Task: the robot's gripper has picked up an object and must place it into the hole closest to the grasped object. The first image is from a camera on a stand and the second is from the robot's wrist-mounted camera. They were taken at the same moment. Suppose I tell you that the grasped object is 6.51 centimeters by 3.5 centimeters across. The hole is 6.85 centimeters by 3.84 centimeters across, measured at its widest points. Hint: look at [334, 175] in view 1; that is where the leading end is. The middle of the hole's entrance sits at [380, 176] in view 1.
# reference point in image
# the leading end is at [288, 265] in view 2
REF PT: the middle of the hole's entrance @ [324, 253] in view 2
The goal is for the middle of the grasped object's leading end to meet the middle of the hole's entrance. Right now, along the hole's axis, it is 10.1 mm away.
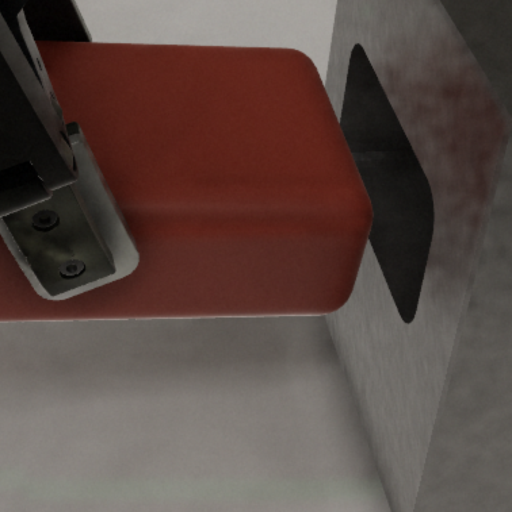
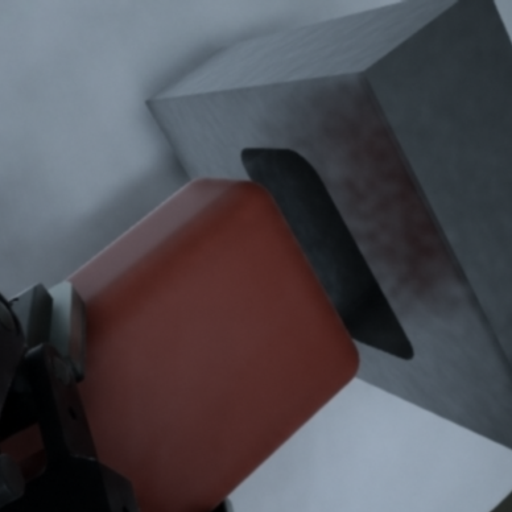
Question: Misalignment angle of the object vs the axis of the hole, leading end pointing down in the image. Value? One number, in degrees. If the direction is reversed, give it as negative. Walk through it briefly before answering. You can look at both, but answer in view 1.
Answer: Leading end at [334, 175]
50 mm back along its center line: [122, 174]
If it were straight, that would be at [120, 185]
The difference has a component of 10.7 px up in the image
At about 4.43 px/mm, that's 10.7 / 4.43 = 2.4 mm
Its back end leans asin(2.4 / 50) = 3° that way, so its leading end points down in the image
Answer: +3
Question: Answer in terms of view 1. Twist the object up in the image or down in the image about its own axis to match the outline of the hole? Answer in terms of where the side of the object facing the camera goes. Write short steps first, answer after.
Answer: Across its leading end, its midline runs from [322, 220] to [346, 128]
Matched to the hole, that would run from [323, 222] to [346, 126]
So it's rolled about 3° down in the image
Answer: Up
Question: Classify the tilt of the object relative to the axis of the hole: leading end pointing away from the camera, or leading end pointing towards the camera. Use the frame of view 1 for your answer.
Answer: Away
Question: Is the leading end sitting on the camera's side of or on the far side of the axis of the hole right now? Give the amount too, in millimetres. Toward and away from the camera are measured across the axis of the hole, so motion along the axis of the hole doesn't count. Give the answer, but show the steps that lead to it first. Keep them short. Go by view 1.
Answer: View 1: leading end at [334, 175], hole at [380, 176]
View 2: leading end at [288, 265], hole at [324, 253]
Let g be the gap along the axis, d the offset away from view 1's camera, and s the offset downward in view 1
s ≈ -0.7 mm
In view 1 it looks 10.7 mm out along the axis: 0.95 g + 0.3 d = 10.7
In view 2 it looks -3.6 mm across the axis (down is positive): -0.98 d + 0.21 s = -3.6
Solving: g = 10.2 mm, d = 3.5 mm
Answer: Far side, 3.5 mm
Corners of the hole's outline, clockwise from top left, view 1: [354, 29], [439, 203], [410, 340], [334, 155]
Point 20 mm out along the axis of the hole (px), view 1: [297, 180]
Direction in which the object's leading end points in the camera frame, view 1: [0.97, 0.02, 0.24]
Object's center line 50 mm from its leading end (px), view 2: [150, 383]
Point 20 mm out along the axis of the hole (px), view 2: [269, 297]
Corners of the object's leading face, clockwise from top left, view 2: [211, 175], [268, 179], [367, 357], [304, 334]
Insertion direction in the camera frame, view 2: [0.79, -0.59, 0.18]
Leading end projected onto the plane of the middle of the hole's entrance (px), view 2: [316, 243]
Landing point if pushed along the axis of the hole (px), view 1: [375, 173]
